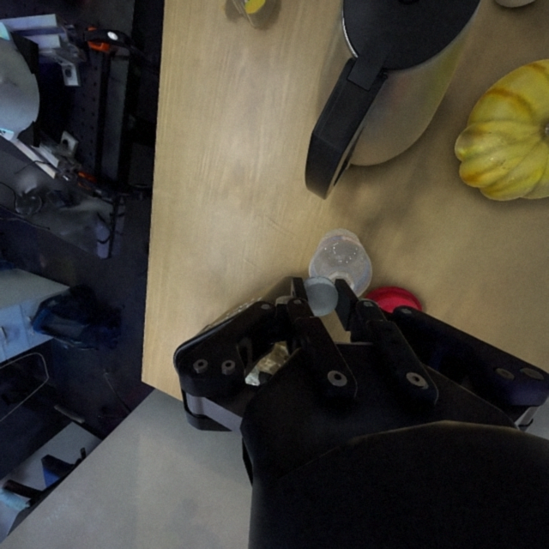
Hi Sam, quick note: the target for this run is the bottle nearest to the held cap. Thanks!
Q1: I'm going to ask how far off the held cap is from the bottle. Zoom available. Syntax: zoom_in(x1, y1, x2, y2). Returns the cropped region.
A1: zoom_in(270, 230, 380, 340)
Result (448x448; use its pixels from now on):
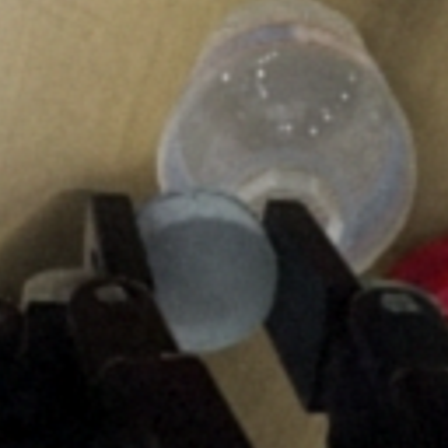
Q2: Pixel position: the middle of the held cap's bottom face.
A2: [190, 255]
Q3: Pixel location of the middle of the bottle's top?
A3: [282, 233]
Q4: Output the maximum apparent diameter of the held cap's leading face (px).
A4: 156 px
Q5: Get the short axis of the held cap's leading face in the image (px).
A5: 137 px
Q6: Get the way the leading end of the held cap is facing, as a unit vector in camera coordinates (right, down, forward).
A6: [0.01, -0.37, 0.93]
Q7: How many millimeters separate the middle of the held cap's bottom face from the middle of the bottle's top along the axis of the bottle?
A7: 27.4 mm
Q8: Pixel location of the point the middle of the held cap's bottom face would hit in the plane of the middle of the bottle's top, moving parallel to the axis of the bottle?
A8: [201, 209]
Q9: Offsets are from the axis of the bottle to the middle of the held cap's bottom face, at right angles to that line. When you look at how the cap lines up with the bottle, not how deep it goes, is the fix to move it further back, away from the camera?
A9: Yes
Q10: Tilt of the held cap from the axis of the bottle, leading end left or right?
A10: Left
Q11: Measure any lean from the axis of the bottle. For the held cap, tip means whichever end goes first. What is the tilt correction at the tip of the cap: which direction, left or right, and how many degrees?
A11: Right, 15°
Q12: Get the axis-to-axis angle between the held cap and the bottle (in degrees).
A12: 15°
